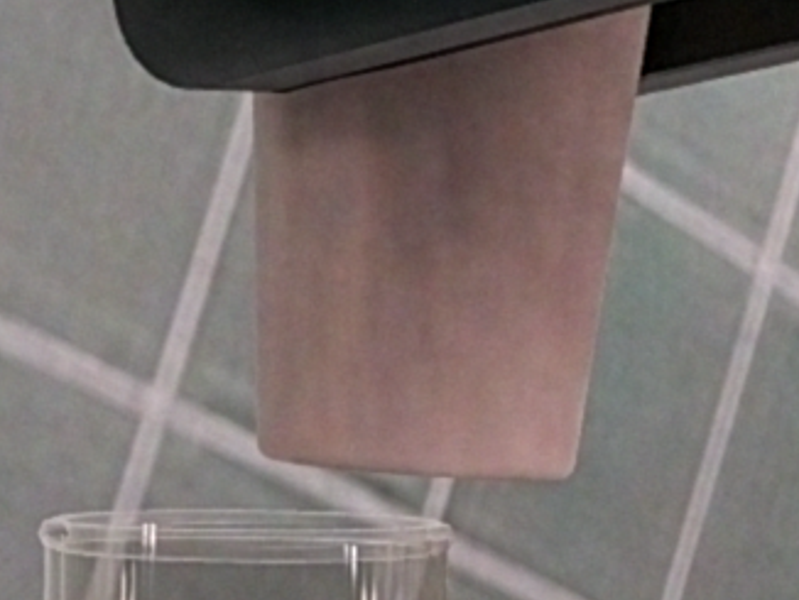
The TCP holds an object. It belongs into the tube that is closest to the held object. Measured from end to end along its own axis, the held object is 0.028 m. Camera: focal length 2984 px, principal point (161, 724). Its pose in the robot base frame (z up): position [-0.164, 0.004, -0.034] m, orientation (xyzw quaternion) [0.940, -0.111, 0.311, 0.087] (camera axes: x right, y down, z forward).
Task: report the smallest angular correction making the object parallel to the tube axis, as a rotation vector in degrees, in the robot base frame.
[-3, 1, 2]

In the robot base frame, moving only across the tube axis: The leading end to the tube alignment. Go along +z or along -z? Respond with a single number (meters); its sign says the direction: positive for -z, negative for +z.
0.0012

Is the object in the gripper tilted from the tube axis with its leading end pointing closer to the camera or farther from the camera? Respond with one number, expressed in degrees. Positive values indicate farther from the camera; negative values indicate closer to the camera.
1

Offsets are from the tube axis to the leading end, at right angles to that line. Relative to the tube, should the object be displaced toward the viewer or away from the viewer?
Toward the viewer

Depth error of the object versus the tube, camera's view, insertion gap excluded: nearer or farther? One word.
farther

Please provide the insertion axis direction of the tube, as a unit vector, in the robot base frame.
[-0.20, -0.98, -0.01]

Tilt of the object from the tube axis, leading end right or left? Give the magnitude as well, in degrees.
3 degrees left

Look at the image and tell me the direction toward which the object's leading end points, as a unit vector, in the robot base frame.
[-0.23, -0.97, -0.05]

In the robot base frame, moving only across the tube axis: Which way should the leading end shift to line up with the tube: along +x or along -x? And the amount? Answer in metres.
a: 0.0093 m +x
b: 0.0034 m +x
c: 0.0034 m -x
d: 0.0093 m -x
d
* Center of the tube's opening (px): (246, 521)
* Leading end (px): (414, 468)
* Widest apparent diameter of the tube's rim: 355 px
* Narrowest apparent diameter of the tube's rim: 19 px
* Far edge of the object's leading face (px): (410, 460)
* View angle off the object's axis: 87 degrees
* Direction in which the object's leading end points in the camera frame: [-0.06, 0.99, 0.14]
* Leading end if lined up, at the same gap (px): (247, 470)
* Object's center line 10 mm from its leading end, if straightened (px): (418, 260)
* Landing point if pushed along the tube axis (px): (413, 518)
